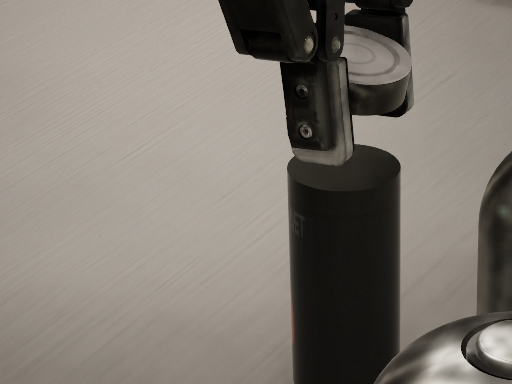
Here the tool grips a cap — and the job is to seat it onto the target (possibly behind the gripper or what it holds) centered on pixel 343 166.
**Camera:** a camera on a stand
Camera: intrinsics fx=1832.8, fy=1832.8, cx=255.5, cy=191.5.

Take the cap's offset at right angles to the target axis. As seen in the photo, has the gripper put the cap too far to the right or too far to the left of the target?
It has put it too far to the right.
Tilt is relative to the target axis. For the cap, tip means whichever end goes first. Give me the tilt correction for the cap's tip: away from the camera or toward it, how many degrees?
Toward the camera, 6°
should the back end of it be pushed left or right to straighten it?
left
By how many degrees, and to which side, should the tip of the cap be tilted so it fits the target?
11° to the right
